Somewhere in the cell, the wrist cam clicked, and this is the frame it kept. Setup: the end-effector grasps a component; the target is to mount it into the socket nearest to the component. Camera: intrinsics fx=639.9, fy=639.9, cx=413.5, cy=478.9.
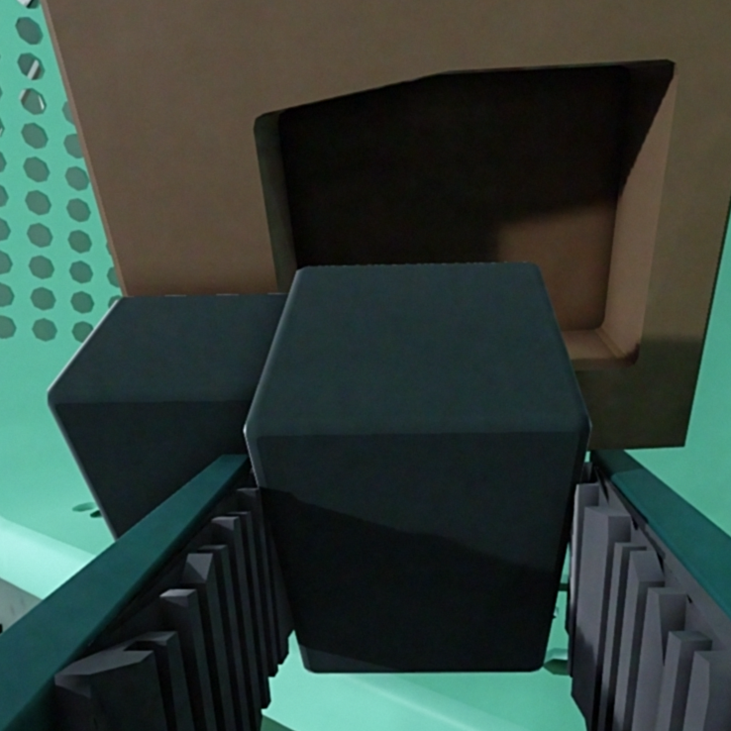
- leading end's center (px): (338, 396)
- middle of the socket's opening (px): (463, 241)
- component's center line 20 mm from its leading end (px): (325, 477)
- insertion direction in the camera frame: [-0.02, -0.52, 0.86]
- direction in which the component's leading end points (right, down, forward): [0.01, -0.67, 0.75]
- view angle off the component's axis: 35°

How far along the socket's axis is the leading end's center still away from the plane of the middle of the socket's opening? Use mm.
Hard to tell when looking along the axis: roughly 11 to 24 mm. A side view would help.
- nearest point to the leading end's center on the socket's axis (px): (471, 259)
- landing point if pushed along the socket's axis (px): (344, 366)
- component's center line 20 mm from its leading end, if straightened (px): (326, 455)

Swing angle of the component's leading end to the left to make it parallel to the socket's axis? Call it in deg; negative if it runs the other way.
1

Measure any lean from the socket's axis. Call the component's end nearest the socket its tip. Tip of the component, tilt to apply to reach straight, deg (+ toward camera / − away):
-11°

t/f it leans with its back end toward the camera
false

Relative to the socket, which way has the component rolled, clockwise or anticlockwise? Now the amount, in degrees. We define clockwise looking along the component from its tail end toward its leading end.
1° clockwise

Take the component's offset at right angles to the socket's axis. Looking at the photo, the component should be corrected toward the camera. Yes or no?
Yes

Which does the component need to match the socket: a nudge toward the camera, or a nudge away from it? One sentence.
It needs a nudge toward the camera.

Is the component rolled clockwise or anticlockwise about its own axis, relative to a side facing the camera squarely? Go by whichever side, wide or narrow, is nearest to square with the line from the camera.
anticlockwise
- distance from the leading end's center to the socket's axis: 30 mm
